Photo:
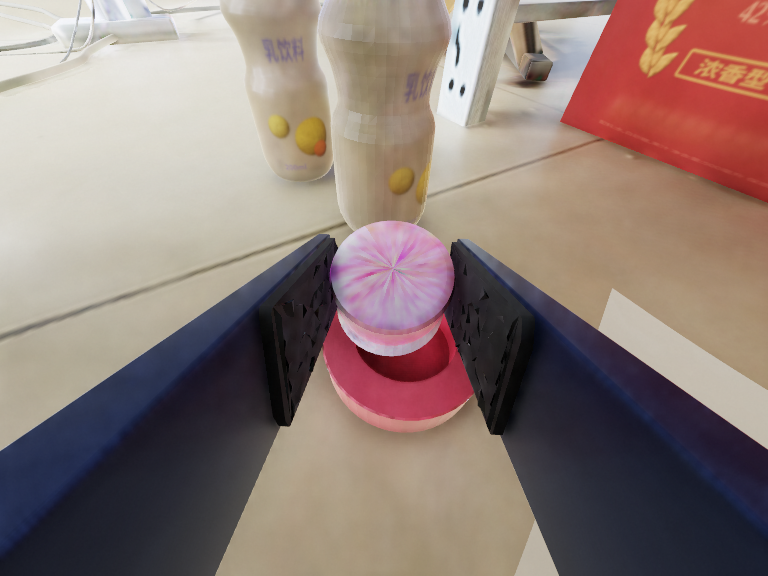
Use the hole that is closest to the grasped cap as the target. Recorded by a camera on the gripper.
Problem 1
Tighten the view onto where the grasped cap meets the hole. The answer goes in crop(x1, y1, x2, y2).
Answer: crop(280, 190, 540, 450)
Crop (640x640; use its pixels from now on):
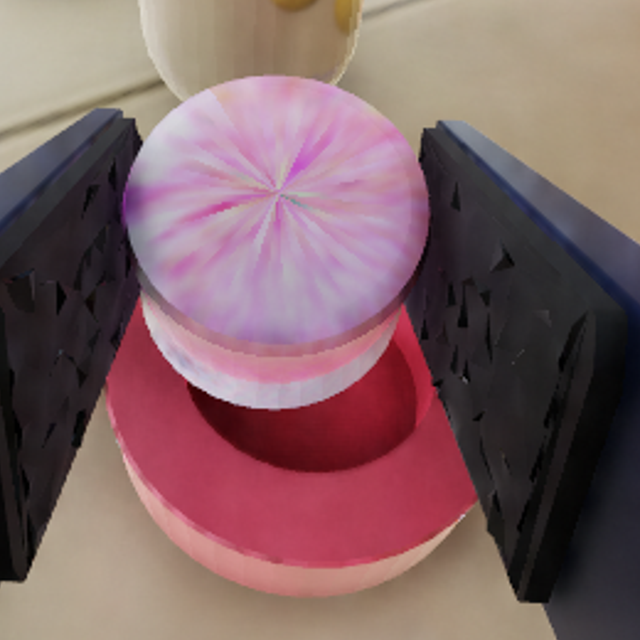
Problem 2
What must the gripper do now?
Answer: Swing the grasped cap's back end 14° further from the camera, pivoting on its bottom. Shift the grasped cap 6.9 mm to the right and 1.9 mm nearer to the camera. Then push it straight in.
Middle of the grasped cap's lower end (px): (271, 276)
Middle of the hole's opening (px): (308, 345)
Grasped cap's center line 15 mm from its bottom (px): (275, 232)
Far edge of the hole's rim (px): (317, 246)
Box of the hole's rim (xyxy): [180, 246, 437, 472]
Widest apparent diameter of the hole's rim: 259 px
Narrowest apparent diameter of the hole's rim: 224 px
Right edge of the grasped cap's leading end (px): (403, 292)
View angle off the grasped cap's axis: 22°
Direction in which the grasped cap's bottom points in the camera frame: [-0.01, 0.42, 0.91]
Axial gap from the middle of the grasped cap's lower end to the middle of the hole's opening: 15.4 mm
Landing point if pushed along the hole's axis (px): (267, 330)
